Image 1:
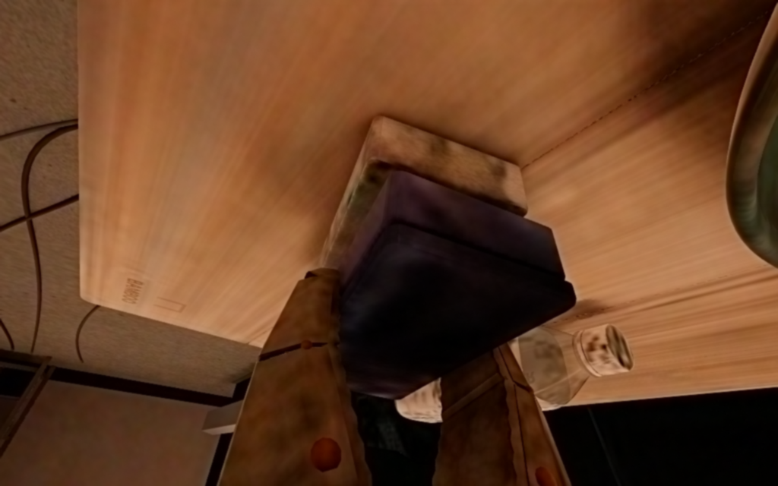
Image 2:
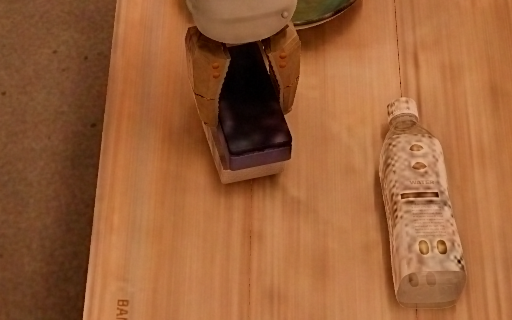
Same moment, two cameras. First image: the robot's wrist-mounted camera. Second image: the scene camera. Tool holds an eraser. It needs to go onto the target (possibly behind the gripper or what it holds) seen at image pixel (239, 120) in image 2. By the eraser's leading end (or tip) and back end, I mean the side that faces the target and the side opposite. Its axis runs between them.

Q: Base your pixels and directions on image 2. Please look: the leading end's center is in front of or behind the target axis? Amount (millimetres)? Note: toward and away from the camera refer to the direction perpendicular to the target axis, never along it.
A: In front, 3.1 mm

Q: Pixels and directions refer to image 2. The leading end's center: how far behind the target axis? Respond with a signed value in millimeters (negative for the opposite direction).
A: -3.1

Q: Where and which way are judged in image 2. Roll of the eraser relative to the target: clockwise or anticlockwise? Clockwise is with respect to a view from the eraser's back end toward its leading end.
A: Clockwise

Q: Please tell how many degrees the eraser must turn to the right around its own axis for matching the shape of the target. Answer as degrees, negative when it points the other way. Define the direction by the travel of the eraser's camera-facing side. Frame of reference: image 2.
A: 1.8

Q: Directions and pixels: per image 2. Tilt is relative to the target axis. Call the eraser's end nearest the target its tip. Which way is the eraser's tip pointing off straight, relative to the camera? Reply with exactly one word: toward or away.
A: toward

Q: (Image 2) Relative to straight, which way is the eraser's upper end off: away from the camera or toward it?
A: Its upper end is off away from the camera.

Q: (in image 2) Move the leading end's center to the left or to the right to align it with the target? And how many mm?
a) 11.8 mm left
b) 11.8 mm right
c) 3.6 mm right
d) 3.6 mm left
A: d

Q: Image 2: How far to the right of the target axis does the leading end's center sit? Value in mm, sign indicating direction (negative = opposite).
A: 3.6
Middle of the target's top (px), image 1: (398, 260)
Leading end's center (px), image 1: (398, 289)
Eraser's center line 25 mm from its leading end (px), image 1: (394, 342)
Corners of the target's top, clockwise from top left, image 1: (369, 156), (534, 211), (413, 314), (311, 291)
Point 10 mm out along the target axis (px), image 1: (397, 279)
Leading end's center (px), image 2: (244, 115)
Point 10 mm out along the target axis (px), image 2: (240, 114)
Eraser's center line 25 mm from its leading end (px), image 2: (244, 98)
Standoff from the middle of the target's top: 12.6 mm
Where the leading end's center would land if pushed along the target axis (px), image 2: (243, 123)
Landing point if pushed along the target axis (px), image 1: (399, 265)
